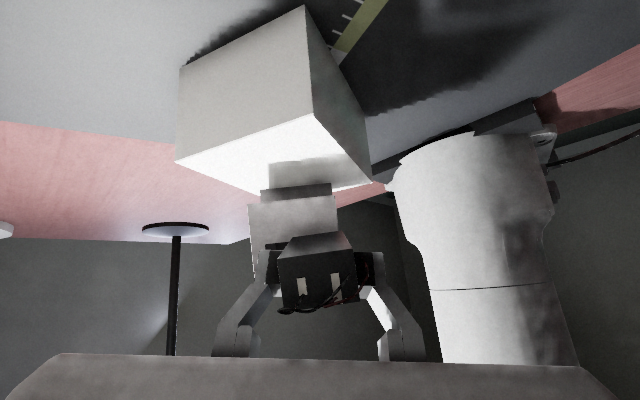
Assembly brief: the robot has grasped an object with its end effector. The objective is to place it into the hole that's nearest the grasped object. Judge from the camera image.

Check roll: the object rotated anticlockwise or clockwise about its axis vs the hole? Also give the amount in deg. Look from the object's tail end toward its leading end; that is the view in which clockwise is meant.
2° anticlockwise
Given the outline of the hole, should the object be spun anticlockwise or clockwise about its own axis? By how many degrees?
2° clockwise
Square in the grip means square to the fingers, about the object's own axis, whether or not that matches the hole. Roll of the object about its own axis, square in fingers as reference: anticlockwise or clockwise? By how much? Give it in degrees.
9° anticlockwise
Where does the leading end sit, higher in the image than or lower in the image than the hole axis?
Higher
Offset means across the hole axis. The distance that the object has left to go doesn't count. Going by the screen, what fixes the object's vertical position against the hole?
Bring it lower
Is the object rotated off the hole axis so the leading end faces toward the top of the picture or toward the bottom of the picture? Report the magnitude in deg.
1° up
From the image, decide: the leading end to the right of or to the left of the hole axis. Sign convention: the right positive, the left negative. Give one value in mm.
+14.3
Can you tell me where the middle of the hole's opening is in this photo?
(295, 261)
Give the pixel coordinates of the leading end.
(319, 250)
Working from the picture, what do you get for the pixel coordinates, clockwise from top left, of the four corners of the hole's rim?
(264, 244), (321, 238), (325, 279), (269, 285)
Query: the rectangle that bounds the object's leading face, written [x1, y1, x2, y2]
[292, 230, 344, 268]
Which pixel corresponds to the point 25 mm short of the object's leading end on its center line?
(318, 260)
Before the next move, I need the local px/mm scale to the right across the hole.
1.7
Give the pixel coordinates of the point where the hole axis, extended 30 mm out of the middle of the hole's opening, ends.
(289, 275)
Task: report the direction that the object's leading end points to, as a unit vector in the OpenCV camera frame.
[0.01, -0.02, 1.00]
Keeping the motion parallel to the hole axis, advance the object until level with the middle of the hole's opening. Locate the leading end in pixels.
(319, 248)
